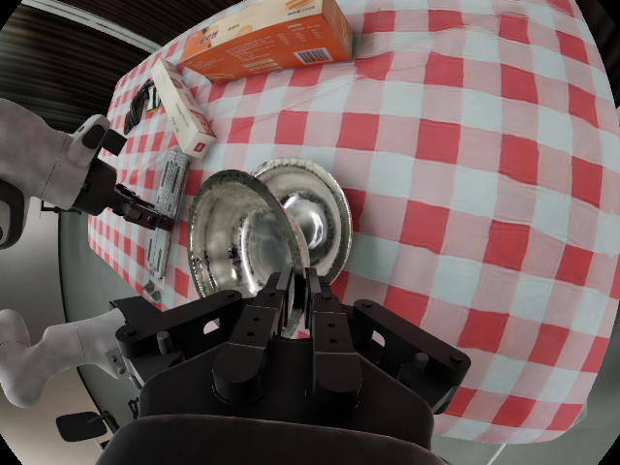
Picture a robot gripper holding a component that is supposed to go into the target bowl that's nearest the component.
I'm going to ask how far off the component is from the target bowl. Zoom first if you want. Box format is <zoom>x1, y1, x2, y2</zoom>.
<zoom>160, 50, 500, 390</zoom>
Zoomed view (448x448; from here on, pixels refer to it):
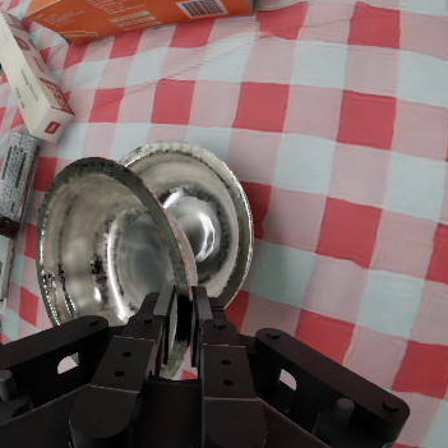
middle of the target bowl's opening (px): (158, 235)
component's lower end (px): (147, 267)
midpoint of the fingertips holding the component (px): (183, 309)
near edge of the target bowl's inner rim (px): (241, 228)
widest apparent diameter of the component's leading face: 114 px
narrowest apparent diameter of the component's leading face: 79 px
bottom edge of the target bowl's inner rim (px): (164, 322)
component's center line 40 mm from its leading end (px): (97, 281)
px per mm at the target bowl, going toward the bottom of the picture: 1.5
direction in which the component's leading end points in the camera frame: [0.58, -0.13, 0.80]
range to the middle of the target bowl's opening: 22.9 cm
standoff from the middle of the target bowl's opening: 19.0 mm

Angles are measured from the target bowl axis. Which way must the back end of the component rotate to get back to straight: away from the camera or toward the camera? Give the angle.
Toward the camera, 10°

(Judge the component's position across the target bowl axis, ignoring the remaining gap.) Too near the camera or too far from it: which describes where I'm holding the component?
Too near the camera.

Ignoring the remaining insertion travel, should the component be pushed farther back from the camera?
Yes.

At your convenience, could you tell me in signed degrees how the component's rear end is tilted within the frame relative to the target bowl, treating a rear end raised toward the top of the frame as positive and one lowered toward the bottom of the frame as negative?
-6°

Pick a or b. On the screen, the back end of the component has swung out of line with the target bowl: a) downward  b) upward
a
